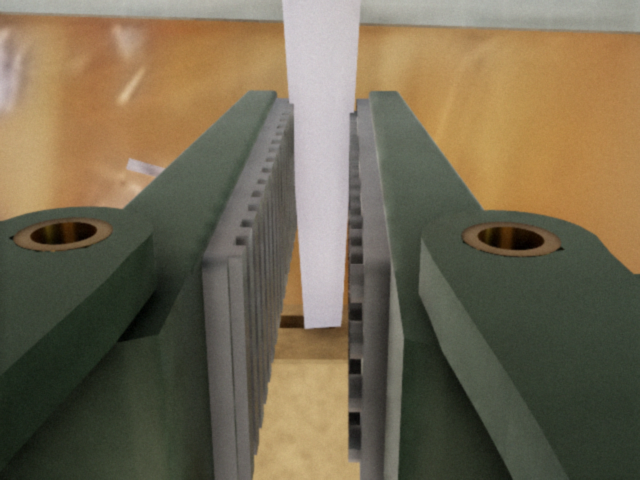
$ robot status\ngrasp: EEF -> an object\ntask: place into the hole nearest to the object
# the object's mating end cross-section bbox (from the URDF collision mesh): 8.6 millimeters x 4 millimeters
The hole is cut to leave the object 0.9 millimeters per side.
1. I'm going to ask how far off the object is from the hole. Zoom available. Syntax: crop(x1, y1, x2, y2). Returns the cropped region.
crop(220, 180, 420, 380)
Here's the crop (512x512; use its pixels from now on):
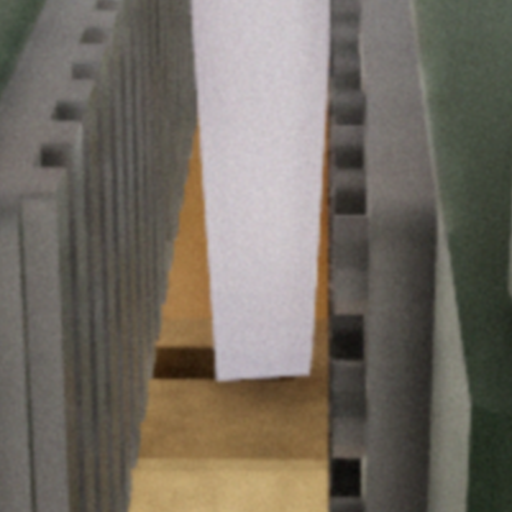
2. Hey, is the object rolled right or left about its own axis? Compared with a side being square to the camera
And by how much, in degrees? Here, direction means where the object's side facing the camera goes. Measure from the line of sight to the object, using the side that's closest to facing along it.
left, 3°
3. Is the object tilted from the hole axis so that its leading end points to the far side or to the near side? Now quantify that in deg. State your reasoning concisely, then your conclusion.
Leading end at (264, 368)
20 mm back along its center line: (261, 89)
If it were straight, that would be at (260, 83)
The difference has a component of 5.6 px to the near side
At about 3.93 px/mm, that's 5.6 / 3.93 = 1.4 mm
Its tail end leans asin(1.4 / 20) = 4° that way, so its leading end points to the far side
Answer: far side, 4°
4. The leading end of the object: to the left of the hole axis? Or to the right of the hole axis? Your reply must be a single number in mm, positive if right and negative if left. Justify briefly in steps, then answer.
Leading end at (264, 368), hole at (221, 363)
Gap along the axis ≈ 0.5 mm
Pushed straight in, it lands at (264, 375)
Its miss has a component of 43.2 px right
Scale that way ≈ 14.63 px/mm
Offset = 43.2 / 14.63 = 3.0 mm
Answer: 3.0
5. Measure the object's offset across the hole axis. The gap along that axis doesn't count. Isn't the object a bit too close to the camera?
Yes
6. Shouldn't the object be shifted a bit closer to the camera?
No
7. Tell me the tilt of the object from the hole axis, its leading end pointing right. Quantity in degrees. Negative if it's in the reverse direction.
0
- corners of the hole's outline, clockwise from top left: (149, 346), (297, 347), (296, 380), (141, 380)
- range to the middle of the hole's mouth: 13.6 cm
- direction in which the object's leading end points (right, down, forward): [0.01, 0.94, 0.35]
